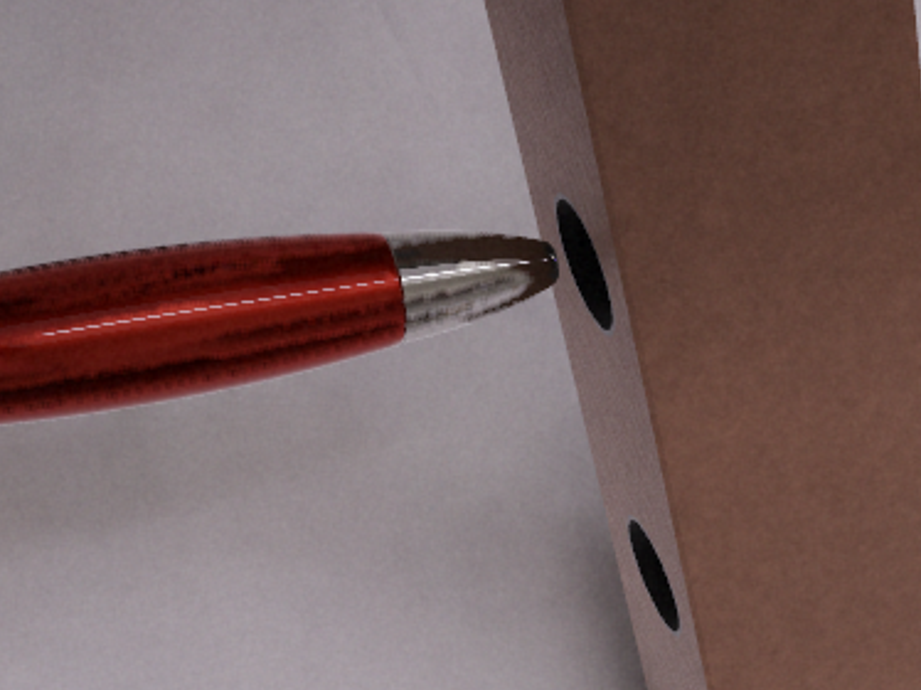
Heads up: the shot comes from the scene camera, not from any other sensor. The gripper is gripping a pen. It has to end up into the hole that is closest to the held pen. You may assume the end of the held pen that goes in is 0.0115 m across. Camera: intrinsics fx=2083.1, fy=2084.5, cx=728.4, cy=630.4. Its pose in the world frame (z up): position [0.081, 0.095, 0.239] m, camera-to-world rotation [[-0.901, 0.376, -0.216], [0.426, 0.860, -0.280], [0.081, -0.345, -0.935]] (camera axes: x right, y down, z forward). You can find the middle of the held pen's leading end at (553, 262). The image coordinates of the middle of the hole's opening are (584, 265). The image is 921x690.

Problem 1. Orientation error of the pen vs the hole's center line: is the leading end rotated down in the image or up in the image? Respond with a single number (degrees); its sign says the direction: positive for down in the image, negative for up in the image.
+10

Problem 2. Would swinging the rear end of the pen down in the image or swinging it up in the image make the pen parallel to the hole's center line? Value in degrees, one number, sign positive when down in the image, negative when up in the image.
+10

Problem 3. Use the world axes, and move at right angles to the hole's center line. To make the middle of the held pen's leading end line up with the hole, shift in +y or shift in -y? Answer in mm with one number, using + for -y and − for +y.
0

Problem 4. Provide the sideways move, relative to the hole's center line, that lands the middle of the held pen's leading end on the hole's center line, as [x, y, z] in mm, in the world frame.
[0.0, 0.0, -2.6]

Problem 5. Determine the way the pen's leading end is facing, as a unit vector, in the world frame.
[-0.98, 0.13, -0.14]

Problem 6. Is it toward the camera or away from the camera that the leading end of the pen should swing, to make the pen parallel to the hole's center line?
toward

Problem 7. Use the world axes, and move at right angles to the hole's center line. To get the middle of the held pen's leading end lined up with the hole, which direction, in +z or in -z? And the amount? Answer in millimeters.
-z, 3 mm

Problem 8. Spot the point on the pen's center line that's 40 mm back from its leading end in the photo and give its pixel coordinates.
(105, 336)

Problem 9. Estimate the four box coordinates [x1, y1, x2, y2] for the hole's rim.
[556, 199, 612, 330]

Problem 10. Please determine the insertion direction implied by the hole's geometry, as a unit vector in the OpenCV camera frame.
[0.90, -0.38, 0.22]

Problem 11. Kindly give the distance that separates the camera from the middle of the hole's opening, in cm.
19.6 cm

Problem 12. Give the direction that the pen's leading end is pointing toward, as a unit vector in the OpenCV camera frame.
[0.93, -0.21, 0.31]

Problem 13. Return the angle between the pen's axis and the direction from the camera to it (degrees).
75°

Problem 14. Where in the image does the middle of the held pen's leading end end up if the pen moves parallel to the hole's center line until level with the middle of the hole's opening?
(584, 251)

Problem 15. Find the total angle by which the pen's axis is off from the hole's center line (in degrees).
11°
